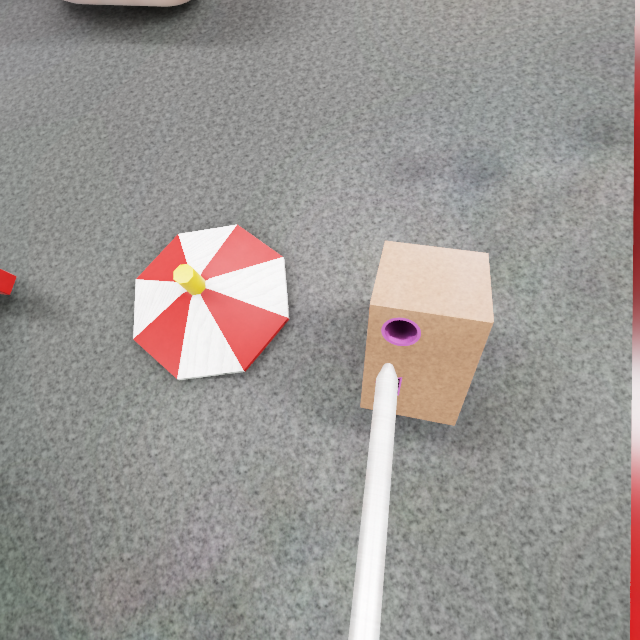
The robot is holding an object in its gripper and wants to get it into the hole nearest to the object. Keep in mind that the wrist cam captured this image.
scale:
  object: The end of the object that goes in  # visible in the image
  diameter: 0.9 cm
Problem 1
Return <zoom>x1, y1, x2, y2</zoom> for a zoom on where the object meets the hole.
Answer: <zoom>280, 310, 450, 480</zoom>
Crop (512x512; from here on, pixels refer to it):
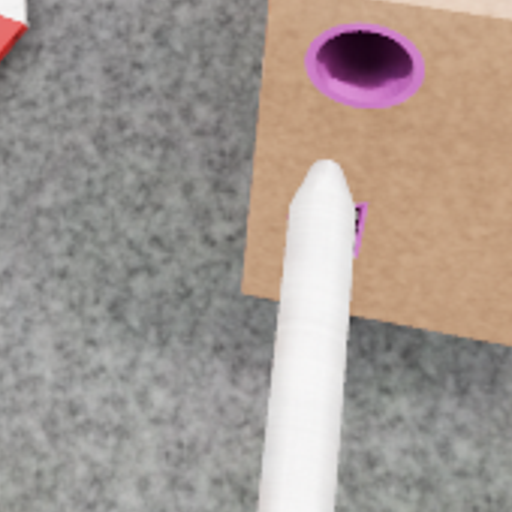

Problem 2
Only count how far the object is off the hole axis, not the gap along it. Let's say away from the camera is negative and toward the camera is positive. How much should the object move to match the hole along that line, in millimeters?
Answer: +7.8 mm

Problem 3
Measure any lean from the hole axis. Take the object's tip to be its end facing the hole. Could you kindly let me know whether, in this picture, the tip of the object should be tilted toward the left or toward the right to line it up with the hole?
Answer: The tip should be tilted toward the right.

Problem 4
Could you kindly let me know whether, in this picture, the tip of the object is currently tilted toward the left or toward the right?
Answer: The tip is tilted toward the left.

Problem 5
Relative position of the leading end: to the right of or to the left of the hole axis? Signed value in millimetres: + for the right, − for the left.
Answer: -3.0

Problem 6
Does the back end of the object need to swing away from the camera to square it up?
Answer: No

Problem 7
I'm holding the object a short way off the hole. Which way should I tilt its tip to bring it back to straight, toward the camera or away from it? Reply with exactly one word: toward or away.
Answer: away
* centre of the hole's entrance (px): [364, 67]
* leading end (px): [326, 166]
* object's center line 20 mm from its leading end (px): [315, 297]
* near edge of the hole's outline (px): [370, 31]
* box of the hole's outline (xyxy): [315, 30, 414, 101]
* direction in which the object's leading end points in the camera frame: [0.17, -0.80, 0.57]
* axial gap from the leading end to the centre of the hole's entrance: 13.0 mm
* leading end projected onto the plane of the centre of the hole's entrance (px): [337, 101]
